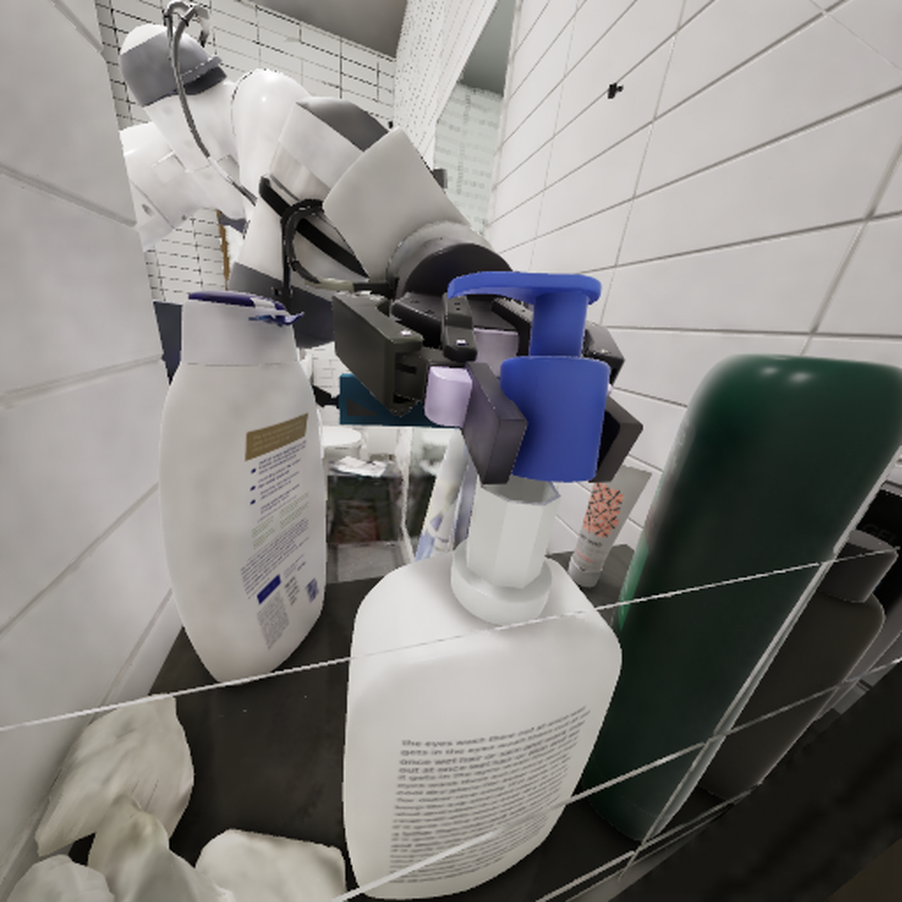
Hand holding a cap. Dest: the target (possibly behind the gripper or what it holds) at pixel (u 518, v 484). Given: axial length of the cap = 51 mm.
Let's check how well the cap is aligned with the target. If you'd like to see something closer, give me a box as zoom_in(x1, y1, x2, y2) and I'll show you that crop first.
zoom_in(300, 120, 700, 520)
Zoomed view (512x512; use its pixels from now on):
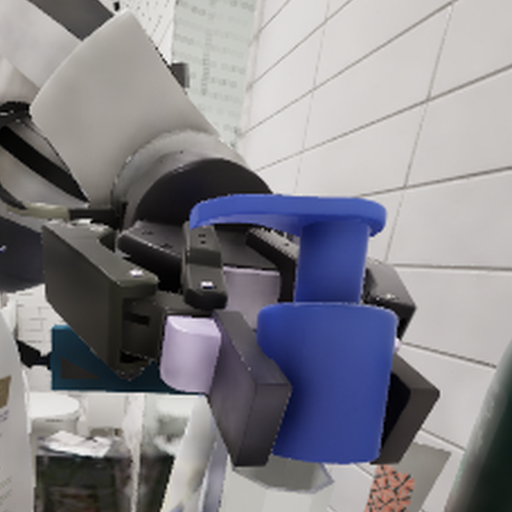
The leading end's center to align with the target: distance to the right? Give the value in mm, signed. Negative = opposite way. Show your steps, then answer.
Leading end at (309, 446), target at (279, 466)
Gap along the axis ≈ 4.8 mm
Pushed straight on, it lands at (305, 464)
Its miss has a component of 24.2 px to the right
Scale that way ≈ 4.35 px/mm
Offset = 24.2 / 4.35 = 5.6 mm
Answer: -5.6
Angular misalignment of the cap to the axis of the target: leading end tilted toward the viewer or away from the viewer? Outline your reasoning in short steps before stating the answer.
If it were straight, the cap would be seen about 69° from end-on
It's seen about 77° from end-on
Its upper end leans 77 - 69 = 8° away from the viewer, so its leading end points toward the viewer
Answer: Toward
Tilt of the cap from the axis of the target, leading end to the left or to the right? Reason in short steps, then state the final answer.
Leading end at (309, 446)
50 mm back along its center line: (336, 218)
If it were straight, that would be at (365, 211)
The difference has a component of 26.9 px to the left
At about 5.13 px/mm, that's 26.9 / 5.13 = 5.2 mm
Its upper end leans asin(5.2 / 50) = 6° that way, so its leading end points to the right
Answer: Right
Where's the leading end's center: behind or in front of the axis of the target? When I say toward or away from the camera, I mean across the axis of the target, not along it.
Behind
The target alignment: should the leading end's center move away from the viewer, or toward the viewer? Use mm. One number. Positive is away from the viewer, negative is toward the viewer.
-4.9
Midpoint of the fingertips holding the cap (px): (336, 431)
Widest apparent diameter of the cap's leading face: 134 px
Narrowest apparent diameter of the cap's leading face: 29 px
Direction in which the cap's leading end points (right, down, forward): [-0.06, 0.98, 0.20]
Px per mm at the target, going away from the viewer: 1.8
